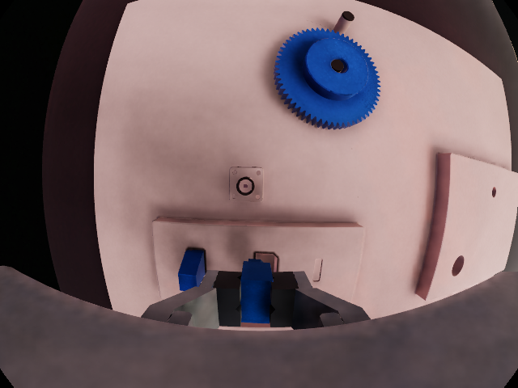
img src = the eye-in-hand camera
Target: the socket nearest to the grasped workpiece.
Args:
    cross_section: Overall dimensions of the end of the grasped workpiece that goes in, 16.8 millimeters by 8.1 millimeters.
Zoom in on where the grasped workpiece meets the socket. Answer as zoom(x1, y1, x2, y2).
zoom(200, 220, 300, 320)
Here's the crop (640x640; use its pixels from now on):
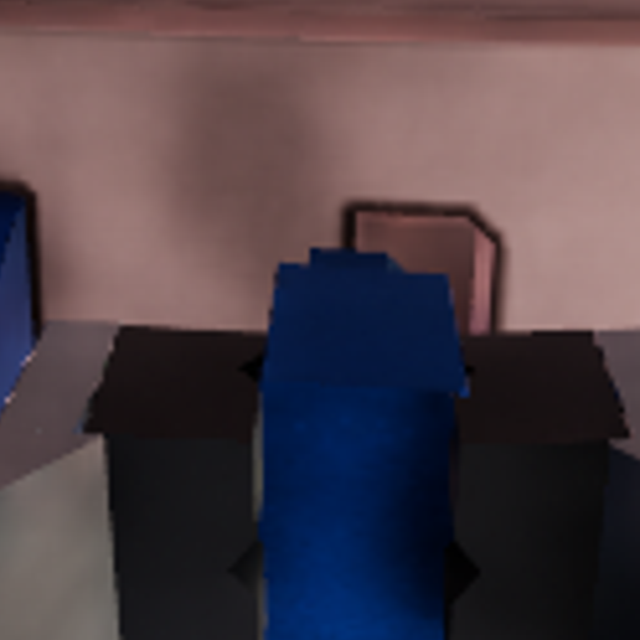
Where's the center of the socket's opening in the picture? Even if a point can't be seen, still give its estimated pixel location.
(421, 325)
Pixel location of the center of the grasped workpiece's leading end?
(355, 347)
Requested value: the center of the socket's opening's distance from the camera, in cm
11.6 cm
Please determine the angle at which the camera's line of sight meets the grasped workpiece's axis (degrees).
27.5°
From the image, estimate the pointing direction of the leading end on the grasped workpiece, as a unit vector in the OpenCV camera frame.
[-0.01, -0.11, 0.99]
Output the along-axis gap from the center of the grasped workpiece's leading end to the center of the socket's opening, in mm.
8 mm
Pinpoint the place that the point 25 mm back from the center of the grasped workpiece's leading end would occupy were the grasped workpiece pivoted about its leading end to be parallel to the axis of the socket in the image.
(357, 527)
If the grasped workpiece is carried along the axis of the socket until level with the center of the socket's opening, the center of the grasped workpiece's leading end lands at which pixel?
(355, 305)
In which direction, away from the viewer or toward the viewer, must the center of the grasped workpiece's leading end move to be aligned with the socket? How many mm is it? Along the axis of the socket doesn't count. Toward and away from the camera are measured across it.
Away, 2 mm
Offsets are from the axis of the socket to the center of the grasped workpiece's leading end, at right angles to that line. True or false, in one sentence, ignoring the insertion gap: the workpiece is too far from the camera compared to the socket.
False, it is not too far from the camera.
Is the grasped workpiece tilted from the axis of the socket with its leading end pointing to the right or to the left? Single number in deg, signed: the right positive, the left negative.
+0.5
